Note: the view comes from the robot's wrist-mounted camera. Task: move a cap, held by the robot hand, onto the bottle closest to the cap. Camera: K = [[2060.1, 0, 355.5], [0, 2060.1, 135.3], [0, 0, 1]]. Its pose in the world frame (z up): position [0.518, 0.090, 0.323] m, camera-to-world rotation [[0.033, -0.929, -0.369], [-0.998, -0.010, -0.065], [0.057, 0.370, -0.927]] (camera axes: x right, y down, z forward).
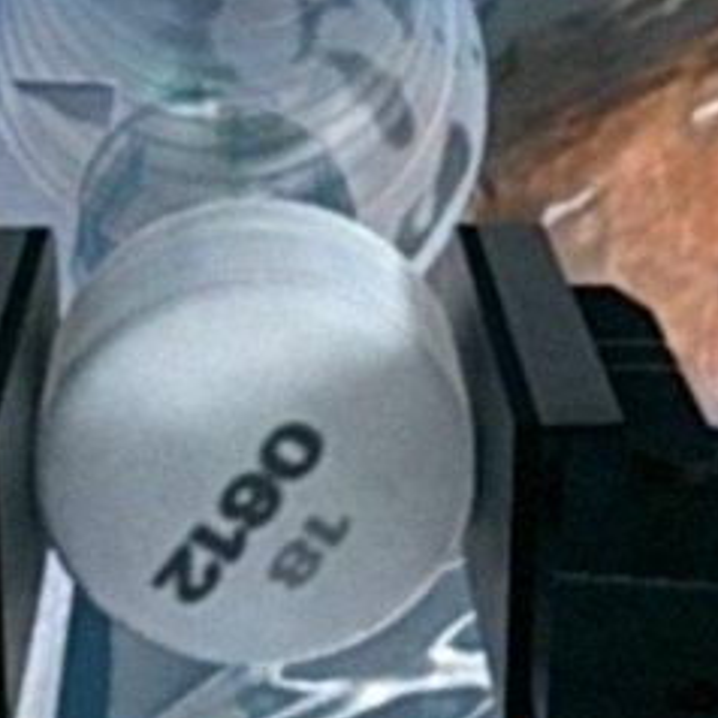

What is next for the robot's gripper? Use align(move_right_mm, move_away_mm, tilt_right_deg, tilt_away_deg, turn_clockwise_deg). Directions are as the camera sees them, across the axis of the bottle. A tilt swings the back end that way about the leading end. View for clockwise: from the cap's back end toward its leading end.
align(-3.1, 4.1, 0, 1, 0)
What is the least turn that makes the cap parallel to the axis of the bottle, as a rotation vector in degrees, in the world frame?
[0, -1, 0]
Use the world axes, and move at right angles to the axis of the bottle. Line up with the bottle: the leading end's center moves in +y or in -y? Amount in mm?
3.1 mm +y
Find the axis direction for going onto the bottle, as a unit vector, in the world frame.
[0.00, 0.00, -1.00]
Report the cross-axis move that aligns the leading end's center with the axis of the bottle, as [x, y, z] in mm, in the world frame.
[-4.1, 3.1, 0.0]
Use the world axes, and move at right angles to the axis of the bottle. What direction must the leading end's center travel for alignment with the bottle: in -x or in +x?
-x
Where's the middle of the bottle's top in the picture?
(215, 290)
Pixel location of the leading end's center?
(254, 377)
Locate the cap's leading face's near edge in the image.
(254, 191)
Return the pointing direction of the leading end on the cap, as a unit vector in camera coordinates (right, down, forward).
[-0.05, -0.36, 0.93]
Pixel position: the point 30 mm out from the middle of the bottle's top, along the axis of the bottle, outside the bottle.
(212, 470)
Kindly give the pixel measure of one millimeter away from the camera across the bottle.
10.4
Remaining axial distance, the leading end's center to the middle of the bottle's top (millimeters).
23.4 mm
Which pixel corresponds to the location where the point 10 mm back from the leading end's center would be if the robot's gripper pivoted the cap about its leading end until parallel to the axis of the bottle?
(255, 445)
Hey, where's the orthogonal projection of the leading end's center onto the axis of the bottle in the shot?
(213, 425)
